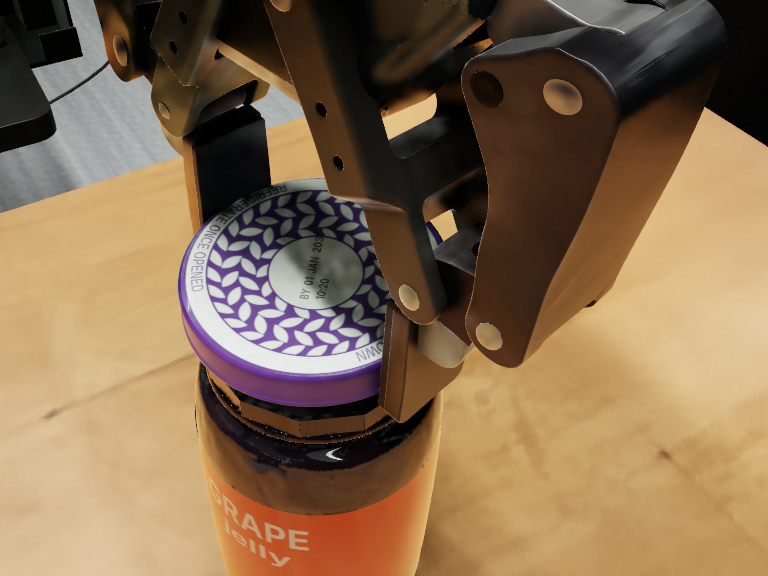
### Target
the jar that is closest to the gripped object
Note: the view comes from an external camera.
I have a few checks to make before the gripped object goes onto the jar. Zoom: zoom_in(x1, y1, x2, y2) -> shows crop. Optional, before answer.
zoom_in(80, 100, 490, 510)
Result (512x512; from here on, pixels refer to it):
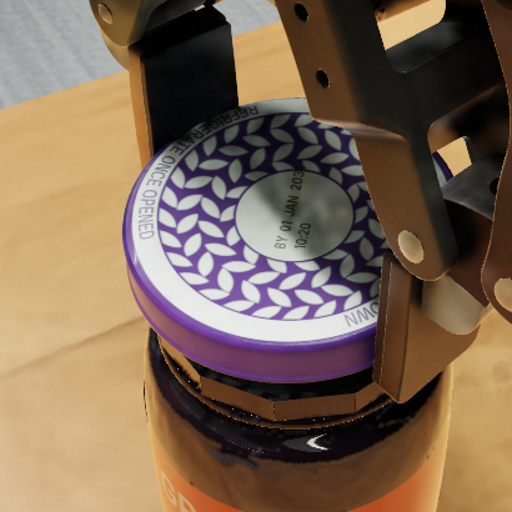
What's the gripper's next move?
Tilt the gripped object's tail end 2 degrees to the right and 3 degrees away from the viewer, pivoting on its bottom. Move the gripped object 1 mm away from the viewer. Then slide it straight on.
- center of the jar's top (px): (299, 282)
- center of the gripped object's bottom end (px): (297, 242)
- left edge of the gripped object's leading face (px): (127, 249)
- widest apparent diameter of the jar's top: 284 px
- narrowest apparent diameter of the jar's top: 214 px
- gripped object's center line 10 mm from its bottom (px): (294, 208)
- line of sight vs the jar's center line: 41 degrees
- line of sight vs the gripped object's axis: 41 degrees
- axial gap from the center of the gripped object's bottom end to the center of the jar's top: 13 mm
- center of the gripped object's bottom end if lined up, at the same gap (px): (298, 239)
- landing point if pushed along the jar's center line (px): (297, 285)
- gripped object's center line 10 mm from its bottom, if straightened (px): (296, 206)
